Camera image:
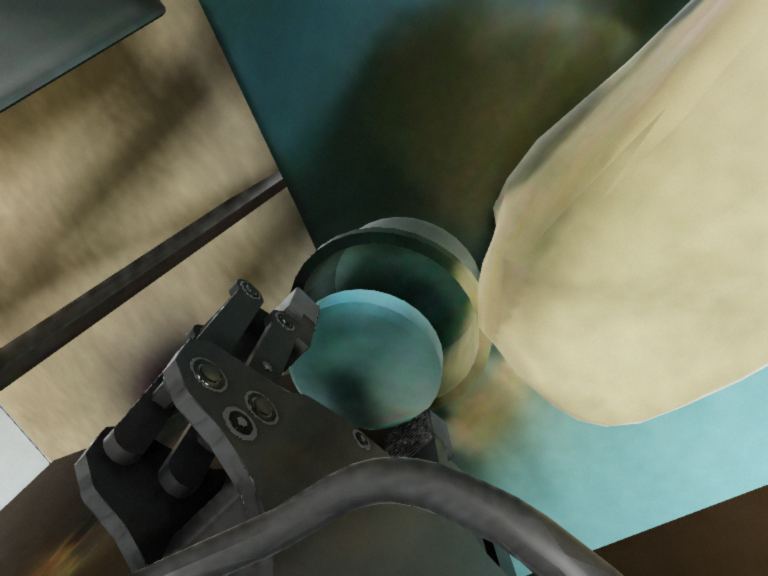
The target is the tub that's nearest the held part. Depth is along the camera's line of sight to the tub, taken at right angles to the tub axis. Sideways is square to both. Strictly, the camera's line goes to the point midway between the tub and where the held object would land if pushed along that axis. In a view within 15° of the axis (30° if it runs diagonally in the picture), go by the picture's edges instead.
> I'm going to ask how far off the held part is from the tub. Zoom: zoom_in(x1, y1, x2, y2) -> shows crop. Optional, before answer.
zoom_in(160, 130, 570, 540)
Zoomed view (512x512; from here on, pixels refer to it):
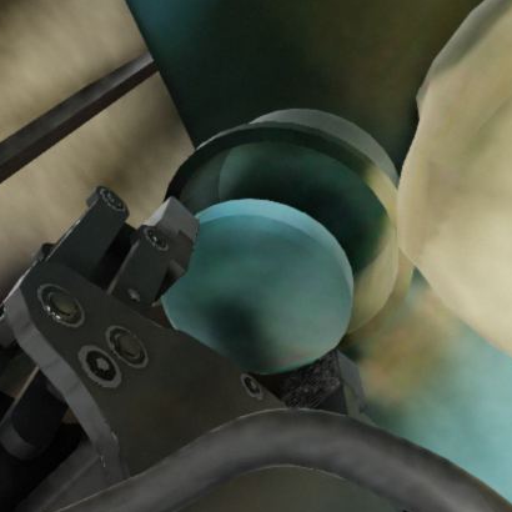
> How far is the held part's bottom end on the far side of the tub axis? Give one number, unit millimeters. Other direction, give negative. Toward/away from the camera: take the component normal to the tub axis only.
-9.8
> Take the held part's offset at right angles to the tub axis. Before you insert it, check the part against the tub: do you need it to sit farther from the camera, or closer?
Farther
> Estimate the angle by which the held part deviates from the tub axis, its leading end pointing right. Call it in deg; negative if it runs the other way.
-6.1
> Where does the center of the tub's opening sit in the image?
(282, 248)
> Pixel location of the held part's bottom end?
(260, 276)
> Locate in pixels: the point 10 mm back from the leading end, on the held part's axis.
(252, 302)
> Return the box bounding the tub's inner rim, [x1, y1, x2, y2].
[174, 142, 398, 341]
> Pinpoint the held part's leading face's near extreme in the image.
(296, 206)
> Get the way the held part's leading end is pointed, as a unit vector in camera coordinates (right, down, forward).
[0.16, -0.48, 0.86]
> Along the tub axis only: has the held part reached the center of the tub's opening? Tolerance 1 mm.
no
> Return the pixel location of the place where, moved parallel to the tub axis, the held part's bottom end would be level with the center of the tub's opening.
(290, 219)
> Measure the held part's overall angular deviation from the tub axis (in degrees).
6.2
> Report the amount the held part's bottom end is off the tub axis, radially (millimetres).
9.9
